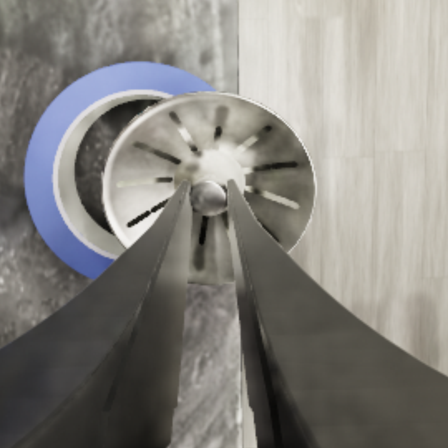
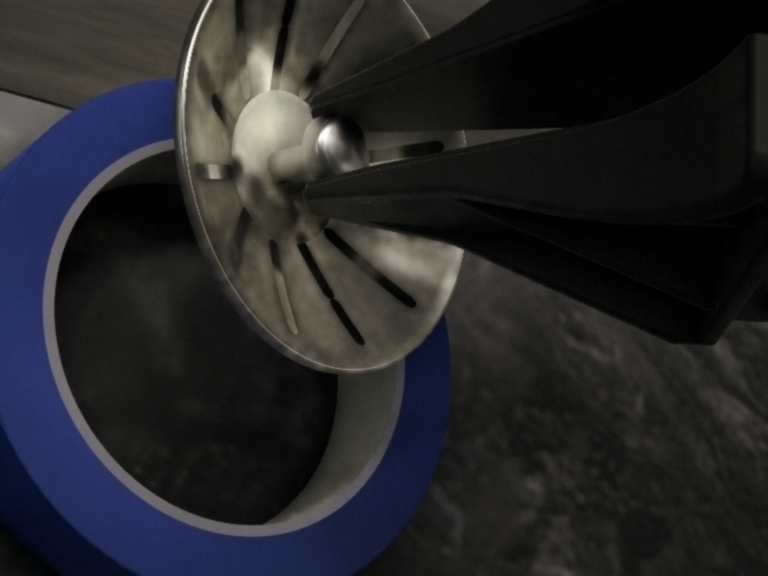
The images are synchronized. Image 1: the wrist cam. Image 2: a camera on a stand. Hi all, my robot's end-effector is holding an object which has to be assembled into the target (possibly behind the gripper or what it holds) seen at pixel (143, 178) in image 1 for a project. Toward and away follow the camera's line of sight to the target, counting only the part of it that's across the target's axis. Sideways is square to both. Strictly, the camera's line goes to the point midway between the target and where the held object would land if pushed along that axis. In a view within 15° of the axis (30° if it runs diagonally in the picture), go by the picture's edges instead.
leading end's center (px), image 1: [209, 180]
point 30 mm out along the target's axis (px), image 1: [133, 190]
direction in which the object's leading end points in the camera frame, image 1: [0.00, -0.35, 0.94]
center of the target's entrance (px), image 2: [236, 331]
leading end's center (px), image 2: [277, 169]
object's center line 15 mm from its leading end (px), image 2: [335, 157]
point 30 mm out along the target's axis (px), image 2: [319, 292]
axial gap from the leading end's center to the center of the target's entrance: 13.9 mm
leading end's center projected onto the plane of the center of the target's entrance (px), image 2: [242, 190]
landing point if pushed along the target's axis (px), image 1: [207, 175]
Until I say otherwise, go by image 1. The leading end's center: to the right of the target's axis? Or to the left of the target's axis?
right
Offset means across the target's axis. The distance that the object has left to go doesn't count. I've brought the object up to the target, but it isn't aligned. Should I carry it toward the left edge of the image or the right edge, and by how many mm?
The left edge, 29.8 mm
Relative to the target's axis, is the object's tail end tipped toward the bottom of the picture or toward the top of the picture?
down
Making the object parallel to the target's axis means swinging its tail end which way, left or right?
right
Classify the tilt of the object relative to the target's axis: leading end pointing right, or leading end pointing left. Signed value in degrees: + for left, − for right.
-5
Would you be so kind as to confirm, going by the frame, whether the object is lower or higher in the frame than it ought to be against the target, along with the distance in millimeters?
Higher, 0.8 mm
